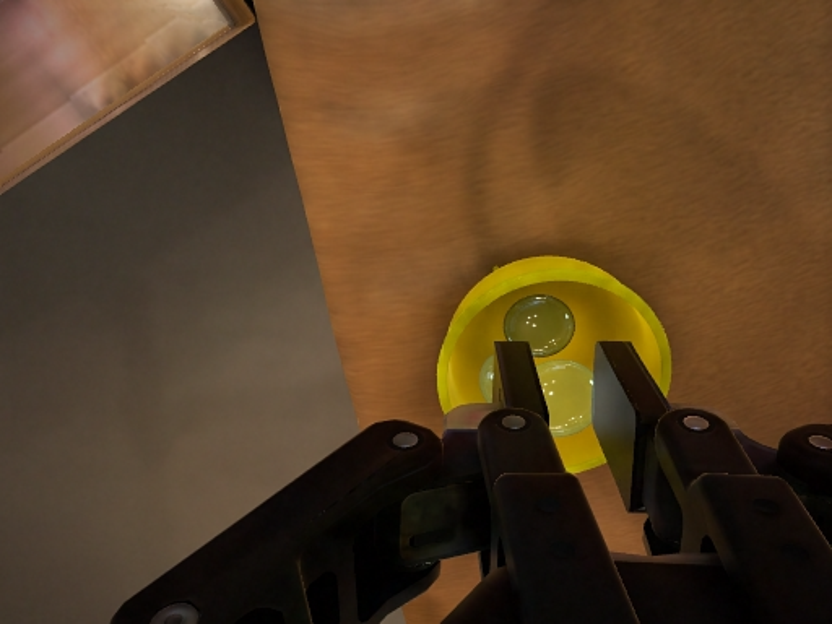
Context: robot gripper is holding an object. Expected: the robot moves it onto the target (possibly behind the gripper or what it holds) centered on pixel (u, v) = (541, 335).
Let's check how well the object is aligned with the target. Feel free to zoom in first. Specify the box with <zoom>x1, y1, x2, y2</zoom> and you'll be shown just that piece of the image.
<zoom>480, 280, 670, 470</zoom>
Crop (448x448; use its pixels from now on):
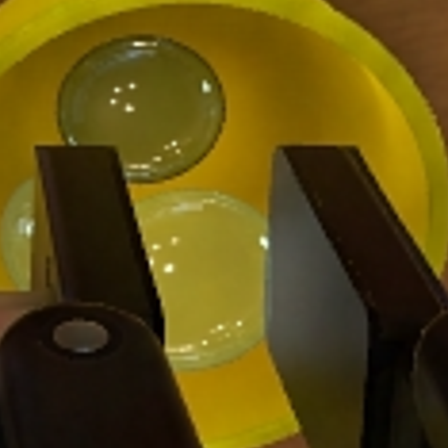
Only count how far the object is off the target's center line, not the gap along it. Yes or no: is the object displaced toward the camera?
Yes
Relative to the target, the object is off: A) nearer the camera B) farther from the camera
A
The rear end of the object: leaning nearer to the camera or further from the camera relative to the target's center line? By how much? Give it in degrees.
Further, 2 degrees
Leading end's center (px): (181, 267)
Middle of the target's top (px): (146, 132)
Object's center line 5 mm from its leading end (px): (189, 294)
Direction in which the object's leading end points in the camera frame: [0.01, -0.44, 0.90]
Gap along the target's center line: 35.3 mm
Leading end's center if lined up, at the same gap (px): (192, 282)
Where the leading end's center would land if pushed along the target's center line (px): (137, 119)
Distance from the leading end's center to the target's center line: 2.1 mm
